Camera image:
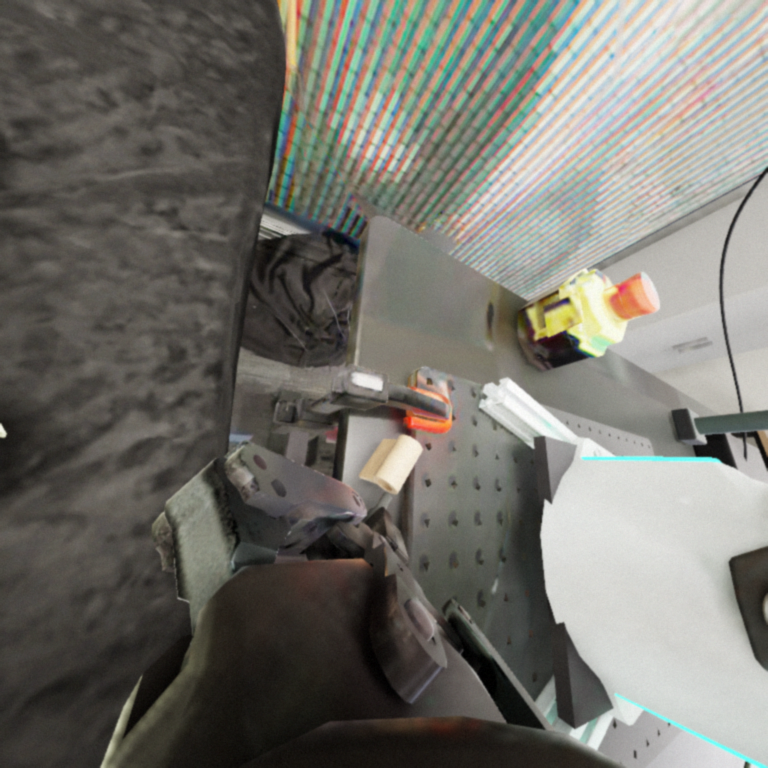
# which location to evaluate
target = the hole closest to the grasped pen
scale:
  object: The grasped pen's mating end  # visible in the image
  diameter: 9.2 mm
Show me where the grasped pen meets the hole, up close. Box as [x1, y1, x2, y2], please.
[340, 440, 440, 540]
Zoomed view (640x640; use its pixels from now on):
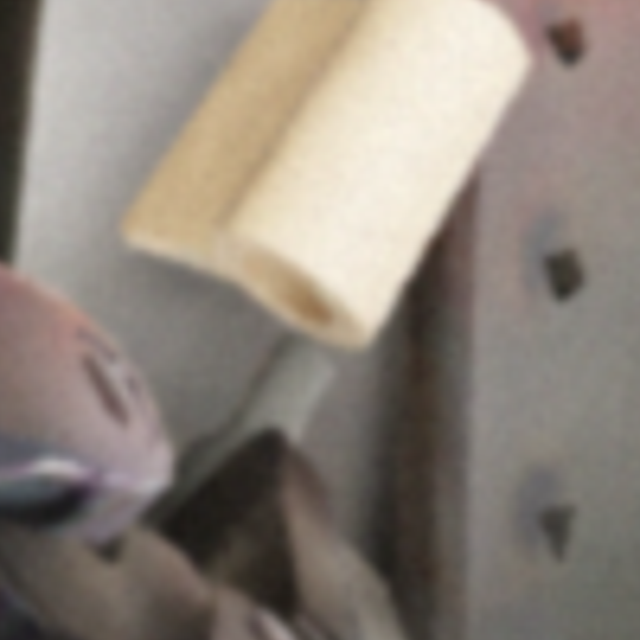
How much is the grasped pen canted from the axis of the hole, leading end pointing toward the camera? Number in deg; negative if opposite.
-6
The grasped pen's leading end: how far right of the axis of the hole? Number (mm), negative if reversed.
4.4
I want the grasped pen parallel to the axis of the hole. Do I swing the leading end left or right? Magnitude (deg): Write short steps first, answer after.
Leading end at (305,353)
10 mm back along its center line: (249,448)
If it were straight, that would be at (247,450)
The difference has a component of 1.2 px right
At about 11.42 px/mm, that's 1.2 / 11.42 = 0.1 mm
Its rear end leans asin(0.1 / 10) = 1° that way, so its leading end points left
=> Right, 1°
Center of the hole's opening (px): (287,290)
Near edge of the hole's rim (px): (294,277)
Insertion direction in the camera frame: [0.53, -0.67, 0.53]
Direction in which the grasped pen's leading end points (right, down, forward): [0.50, -0.61, 0.61]
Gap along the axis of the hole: 3.4 mm
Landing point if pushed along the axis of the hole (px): (323,321)
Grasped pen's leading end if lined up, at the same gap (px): (268,321)
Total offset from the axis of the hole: 4.6 mm
